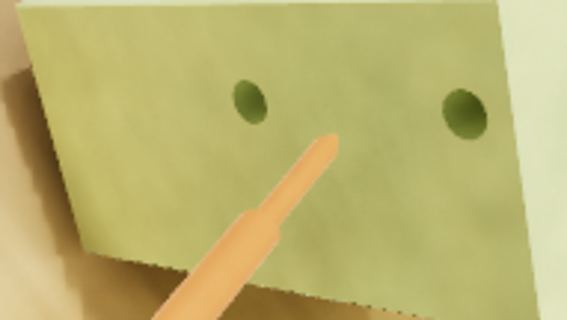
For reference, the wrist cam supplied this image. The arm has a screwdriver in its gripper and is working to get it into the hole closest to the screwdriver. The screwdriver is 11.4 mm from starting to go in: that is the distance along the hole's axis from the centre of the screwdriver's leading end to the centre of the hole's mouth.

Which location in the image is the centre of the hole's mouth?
(464, 115)
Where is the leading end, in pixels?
(335, 136)
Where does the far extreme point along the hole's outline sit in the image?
(446, 125)
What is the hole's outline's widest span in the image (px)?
54 px
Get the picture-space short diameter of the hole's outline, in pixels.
41 px
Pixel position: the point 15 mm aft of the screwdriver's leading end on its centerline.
(258, 228)
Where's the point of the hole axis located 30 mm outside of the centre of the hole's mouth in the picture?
(252, 240)
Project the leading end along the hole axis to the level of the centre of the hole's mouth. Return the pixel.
(411, 93)
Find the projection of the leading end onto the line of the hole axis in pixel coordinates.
(388, 160)
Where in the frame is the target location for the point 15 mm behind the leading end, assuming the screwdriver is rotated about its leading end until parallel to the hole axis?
(227, 197)
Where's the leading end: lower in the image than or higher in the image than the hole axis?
higher
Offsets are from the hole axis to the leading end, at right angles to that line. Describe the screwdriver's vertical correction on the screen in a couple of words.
Move it down
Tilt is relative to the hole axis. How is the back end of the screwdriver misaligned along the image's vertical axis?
Tilted down
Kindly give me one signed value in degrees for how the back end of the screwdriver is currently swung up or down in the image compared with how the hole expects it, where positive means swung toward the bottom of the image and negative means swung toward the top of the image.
+15°
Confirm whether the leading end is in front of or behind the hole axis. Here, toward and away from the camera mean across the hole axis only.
behind
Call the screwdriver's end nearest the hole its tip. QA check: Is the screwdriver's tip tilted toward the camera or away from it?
The tip is tilted 4° away from the camera.
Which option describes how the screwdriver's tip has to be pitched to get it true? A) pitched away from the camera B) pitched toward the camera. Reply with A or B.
B
